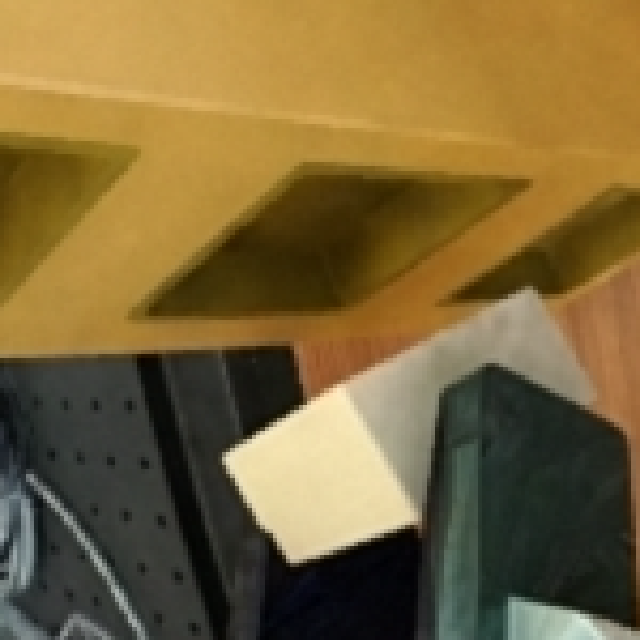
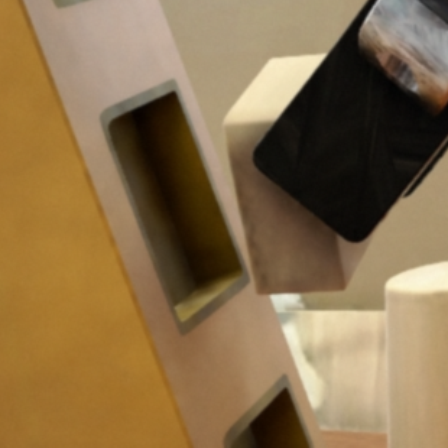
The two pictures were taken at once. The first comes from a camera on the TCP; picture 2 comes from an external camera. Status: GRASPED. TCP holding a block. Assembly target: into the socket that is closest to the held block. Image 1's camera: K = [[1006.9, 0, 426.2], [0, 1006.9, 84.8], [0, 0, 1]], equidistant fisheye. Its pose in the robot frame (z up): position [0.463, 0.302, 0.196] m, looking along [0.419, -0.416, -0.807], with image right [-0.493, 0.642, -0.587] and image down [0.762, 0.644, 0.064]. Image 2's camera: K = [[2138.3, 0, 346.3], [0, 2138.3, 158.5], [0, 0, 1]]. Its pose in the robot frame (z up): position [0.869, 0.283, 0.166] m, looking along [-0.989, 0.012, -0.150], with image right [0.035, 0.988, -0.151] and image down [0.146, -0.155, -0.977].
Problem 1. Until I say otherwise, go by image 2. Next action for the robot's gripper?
Tilt the block's tail end 13° up in the image, pivoting on its leading end. Roll it 11° clockwise, as seen from its tail end. Then push it straight in.
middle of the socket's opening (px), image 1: [328, 253]
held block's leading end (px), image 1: [371, 375]
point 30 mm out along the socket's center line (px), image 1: [417, 501]
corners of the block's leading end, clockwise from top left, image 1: [213, 459], [336, 383], [536, 281], [394, 369]
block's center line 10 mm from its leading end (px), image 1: [415, 454]
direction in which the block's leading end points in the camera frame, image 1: [-0.49, -0.83, 0.26]
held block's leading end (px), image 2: [261, 174]
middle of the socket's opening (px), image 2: [177, 202]
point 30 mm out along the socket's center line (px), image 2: [347, 143]
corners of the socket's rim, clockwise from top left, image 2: [104, 122], [175, 90], [244, 274], [180, 324]
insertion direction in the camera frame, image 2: [-0.91, 0.31, 0.29]
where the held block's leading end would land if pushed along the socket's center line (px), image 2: [177, 203]
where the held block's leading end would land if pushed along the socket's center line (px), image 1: [328, 254]

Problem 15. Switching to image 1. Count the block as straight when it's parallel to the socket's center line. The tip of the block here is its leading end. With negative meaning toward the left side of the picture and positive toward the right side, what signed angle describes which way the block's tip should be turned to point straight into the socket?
+9°
